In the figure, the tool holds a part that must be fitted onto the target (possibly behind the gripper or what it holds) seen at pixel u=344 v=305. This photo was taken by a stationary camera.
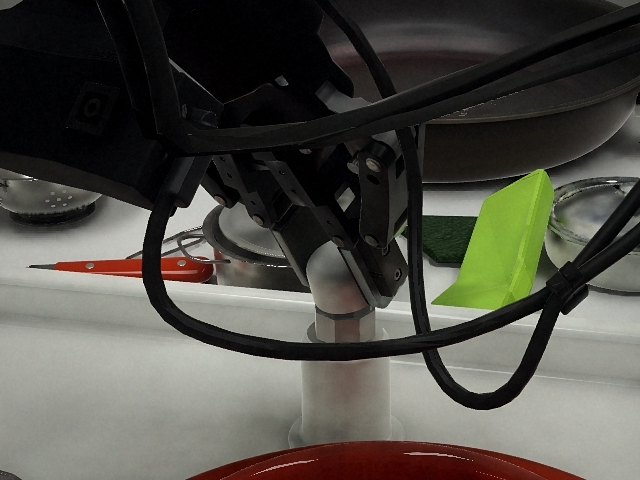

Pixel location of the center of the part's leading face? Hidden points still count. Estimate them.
[350, 287]
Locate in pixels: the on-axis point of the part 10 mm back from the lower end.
[343, 269]
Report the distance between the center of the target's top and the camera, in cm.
57.7 cm
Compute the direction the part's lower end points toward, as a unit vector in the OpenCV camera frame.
[0.30, 0.76, 0.58]
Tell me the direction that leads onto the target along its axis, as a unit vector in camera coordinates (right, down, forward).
[0.02, 0.90, 0.44]
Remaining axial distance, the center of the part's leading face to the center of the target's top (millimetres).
9.6 mm
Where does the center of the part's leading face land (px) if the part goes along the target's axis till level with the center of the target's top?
[350, 307]
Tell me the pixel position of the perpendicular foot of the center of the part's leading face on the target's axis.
[344, 284]
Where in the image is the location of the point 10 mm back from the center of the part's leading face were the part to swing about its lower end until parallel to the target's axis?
[350, 265]
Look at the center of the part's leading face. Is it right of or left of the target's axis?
Right
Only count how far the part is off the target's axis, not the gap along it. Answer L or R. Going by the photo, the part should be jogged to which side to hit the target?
L
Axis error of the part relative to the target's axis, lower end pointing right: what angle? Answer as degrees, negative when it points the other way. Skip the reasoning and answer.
16.1
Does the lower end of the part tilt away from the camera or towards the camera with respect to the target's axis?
Away
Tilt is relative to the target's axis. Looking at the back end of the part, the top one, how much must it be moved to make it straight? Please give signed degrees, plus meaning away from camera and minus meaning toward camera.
+11.6°
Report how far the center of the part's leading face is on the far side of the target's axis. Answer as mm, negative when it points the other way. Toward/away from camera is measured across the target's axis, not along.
-2.0
